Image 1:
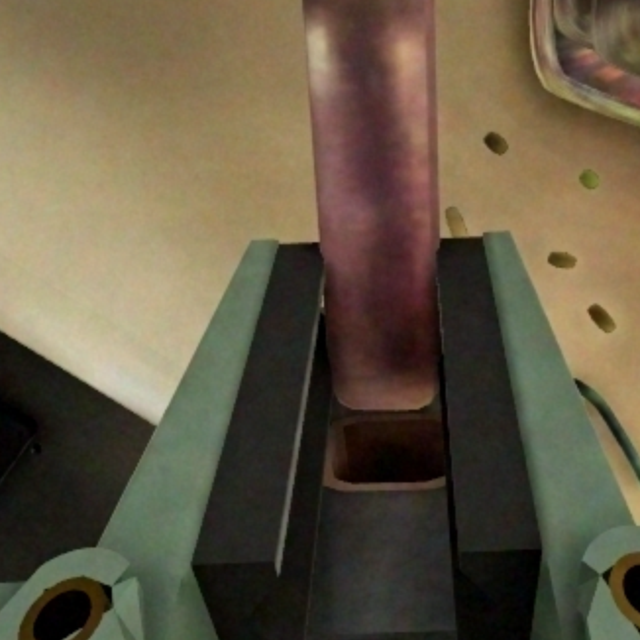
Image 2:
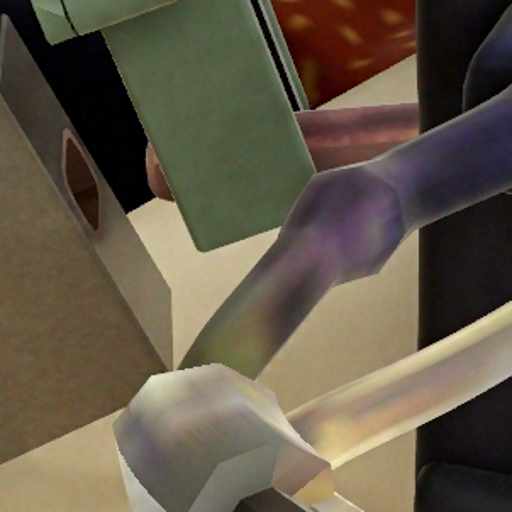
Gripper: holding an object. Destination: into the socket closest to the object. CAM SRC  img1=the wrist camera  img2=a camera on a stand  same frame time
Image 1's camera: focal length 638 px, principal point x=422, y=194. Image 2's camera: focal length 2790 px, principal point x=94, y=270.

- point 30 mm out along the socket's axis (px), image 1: x=387, y=340
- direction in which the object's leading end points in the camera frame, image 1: [0.04, 0.96, 0.27]
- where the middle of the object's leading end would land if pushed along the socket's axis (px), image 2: x=88, y=193
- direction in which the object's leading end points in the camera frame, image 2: [-1.00, 0.09, 0.03]
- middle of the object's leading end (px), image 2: x=146, y=165
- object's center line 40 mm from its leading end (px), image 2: x=381, y=143
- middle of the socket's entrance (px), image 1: x=393, y=450

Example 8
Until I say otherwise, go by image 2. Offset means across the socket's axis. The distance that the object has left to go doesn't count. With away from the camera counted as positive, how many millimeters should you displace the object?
-0.8 mm

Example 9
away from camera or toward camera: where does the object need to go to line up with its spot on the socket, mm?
toward camera, 0.8 mm
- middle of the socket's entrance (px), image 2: x=82, y=183

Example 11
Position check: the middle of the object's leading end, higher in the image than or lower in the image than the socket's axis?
lower
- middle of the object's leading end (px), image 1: x=391, y=402
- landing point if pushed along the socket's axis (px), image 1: x=393, y=439
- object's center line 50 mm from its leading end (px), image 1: x=374, y=101
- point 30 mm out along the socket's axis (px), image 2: x=239, y=107
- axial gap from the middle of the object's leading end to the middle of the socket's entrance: 11.2 mm

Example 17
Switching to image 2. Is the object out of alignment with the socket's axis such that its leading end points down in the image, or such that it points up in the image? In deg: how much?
up, 20 deg

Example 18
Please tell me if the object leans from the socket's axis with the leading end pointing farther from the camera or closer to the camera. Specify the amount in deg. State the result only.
closer, 11 deg

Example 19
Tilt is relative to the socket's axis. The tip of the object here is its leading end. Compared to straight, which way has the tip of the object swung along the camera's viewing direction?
Toward the camera

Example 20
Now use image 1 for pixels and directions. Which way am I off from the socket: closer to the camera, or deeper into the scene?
Deeper into the scene.

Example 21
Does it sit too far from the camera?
Yes.
